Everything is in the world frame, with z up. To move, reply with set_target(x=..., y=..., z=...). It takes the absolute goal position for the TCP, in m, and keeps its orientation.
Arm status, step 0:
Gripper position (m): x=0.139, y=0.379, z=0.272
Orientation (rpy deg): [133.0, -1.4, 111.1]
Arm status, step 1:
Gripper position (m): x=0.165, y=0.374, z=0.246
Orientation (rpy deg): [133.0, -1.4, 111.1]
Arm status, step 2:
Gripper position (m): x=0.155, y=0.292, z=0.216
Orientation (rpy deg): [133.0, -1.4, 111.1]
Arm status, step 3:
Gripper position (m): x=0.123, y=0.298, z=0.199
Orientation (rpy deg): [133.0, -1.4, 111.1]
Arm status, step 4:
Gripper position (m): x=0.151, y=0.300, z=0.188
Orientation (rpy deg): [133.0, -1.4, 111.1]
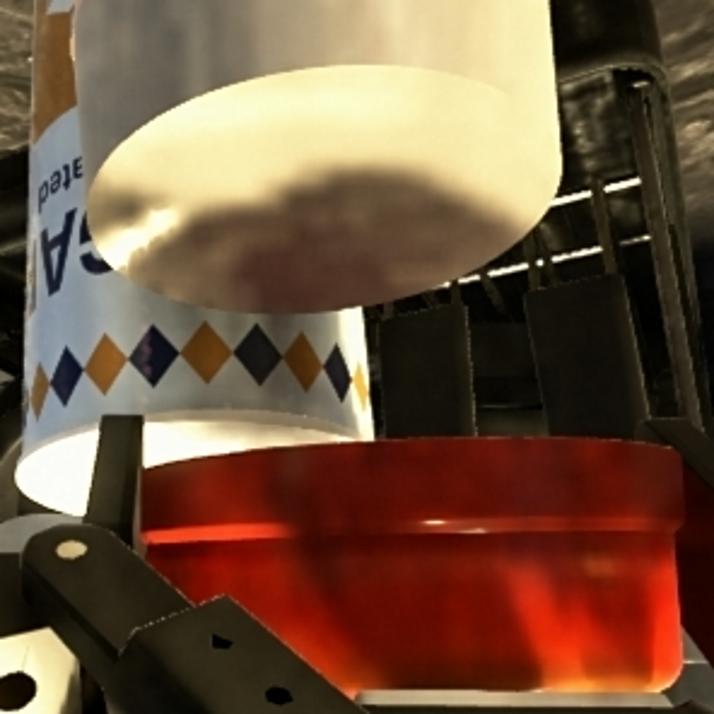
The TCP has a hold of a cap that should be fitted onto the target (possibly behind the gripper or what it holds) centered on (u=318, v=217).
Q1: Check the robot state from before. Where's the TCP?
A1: x=0.151, y=0.300, z=0.188
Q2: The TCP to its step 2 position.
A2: set_target(x=0.155, y=0.292, z=0.216)
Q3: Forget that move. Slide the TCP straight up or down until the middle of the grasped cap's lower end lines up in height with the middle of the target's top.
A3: set_target(x=0.151, y=0.300, z=0.160)
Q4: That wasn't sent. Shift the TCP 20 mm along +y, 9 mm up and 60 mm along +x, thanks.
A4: set_target(x=0.211, y=0.320, z=0.197)
